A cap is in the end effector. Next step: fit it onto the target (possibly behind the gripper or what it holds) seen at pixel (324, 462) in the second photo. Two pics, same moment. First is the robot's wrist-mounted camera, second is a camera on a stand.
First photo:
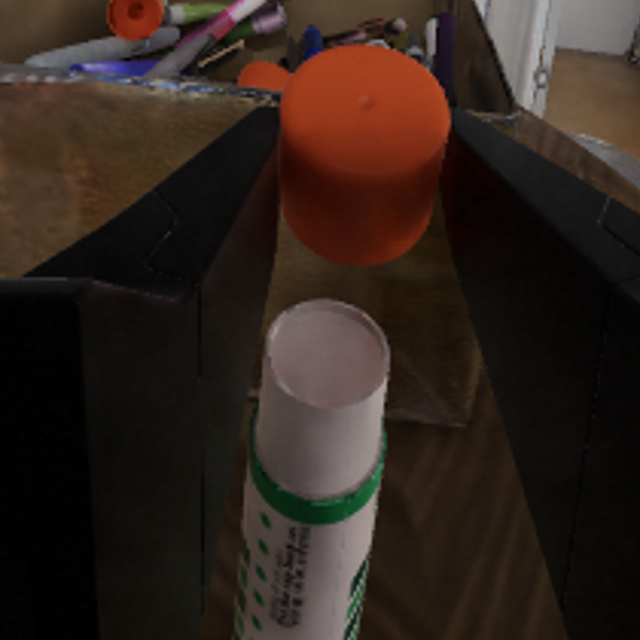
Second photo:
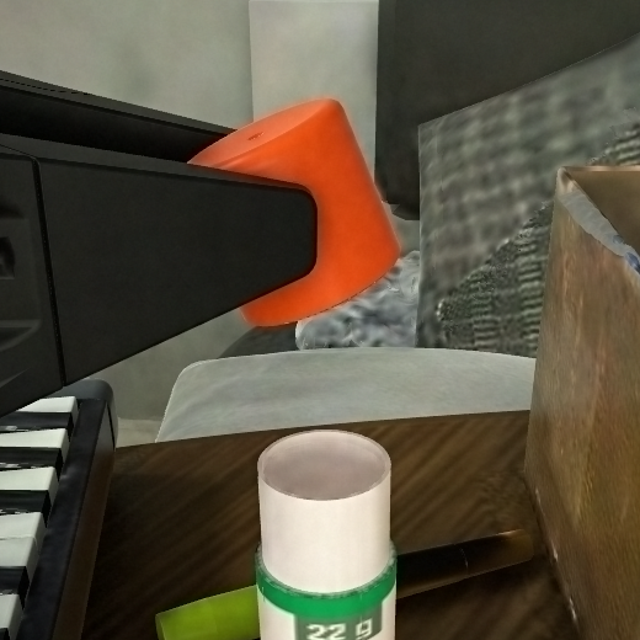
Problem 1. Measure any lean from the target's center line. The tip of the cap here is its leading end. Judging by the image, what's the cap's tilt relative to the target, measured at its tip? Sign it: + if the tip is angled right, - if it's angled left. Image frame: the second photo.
22°
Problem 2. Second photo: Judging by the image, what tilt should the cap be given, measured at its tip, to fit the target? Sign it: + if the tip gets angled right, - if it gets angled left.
-22°
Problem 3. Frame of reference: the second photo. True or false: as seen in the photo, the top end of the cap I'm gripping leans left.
True
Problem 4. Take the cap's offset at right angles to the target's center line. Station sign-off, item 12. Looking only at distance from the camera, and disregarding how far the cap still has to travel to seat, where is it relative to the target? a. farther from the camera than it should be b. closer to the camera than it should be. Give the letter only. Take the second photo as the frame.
b
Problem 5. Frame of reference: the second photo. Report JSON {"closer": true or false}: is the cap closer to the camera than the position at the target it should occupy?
{"closer": true}
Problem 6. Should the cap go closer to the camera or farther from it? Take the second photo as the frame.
Farther
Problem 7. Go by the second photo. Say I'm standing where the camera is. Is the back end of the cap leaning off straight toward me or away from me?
Away
